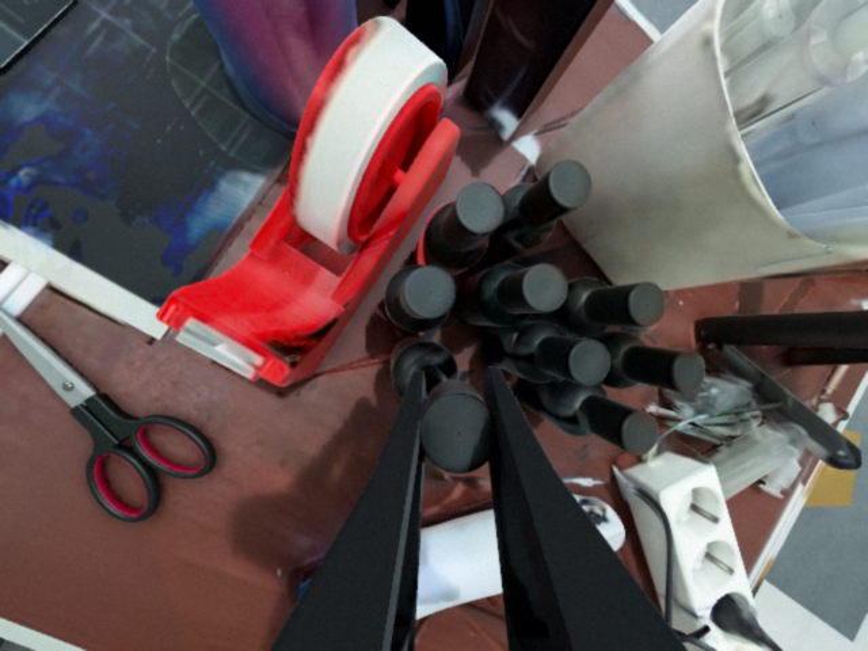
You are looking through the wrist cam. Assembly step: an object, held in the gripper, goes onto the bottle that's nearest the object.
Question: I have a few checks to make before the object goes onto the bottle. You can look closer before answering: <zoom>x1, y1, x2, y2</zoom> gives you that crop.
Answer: <zoom>410, 320, 550, 460</zoom>
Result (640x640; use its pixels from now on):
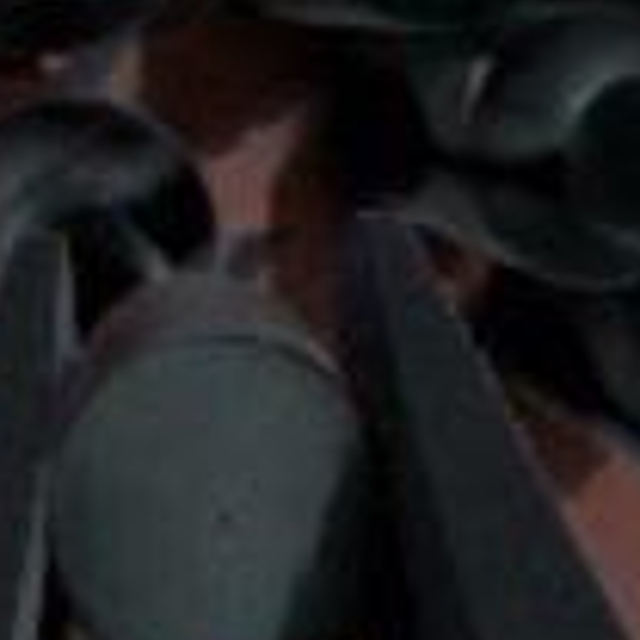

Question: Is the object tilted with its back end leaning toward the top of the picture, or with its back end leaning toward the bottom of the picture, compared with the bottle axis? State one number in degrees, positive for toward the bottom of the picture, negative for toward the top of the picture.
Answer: -5

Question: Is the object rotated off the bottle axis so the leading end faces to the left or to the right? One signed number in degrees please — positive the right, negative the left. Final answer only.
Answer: +12

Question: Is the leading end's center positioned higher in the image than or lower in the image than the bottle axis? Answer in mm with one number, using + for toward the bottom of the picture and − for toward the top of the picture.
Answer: +3.1

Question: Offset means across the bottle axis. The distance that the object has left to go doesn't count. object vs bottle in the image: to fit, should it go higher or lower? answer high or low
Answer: high
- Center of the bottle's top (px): [125, 326]
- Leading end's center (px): [200, 400]
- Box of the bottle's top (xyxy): [76, 276, 174, 377]
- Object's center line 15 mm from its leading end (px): [210, 454]
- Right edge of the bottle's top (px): [175, 324]
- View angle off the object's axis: 14°
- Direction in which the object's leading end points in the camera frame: [0.03, 0.06, 1.00]
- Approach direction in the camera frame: [-0.18, -0.03, 0.98]
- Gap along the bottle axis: 11.3 mm
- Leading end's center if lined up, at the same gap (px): [152, 365]
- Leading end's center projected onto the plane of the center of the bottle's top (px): [169, 358]
